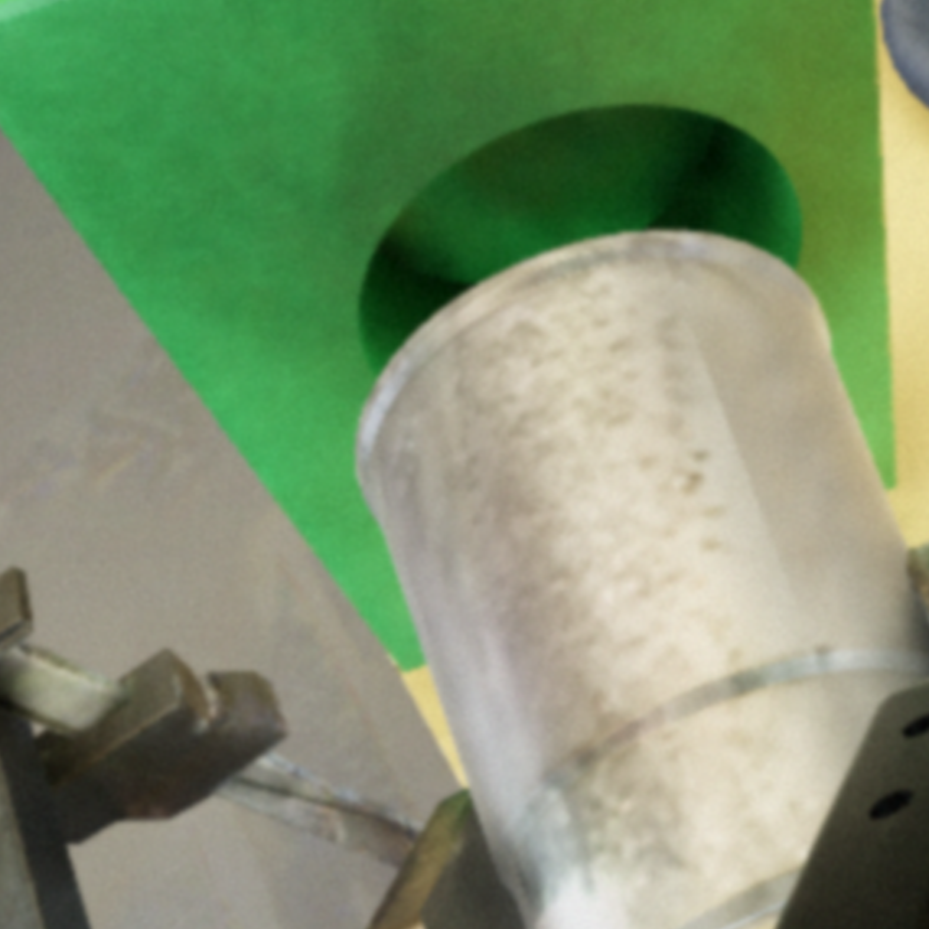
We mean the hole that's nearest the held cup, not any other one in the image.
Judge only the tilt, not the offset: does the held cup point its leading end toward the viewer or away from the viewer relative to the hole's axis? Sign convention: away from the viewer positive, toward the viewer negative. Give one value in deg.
1
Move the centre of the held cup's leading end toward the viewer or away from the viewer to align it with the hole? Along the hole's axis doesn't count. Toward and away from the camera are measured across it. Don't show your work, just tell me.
Away
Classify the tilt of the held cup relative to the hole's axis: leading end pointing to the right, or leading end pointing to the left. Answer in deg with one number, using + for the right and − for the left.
-1
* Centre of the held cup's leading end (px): (600, 414)
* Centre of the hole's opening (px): (589, 292)
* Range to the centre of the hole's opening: 19.7 cm
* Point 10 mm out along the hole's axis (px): (608, 342)
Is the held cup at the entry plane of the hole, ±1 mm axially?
No
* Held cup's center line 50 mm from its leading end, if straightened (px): (729, 768)
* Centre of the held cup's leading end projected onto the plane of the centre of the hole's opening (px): (553, 287)
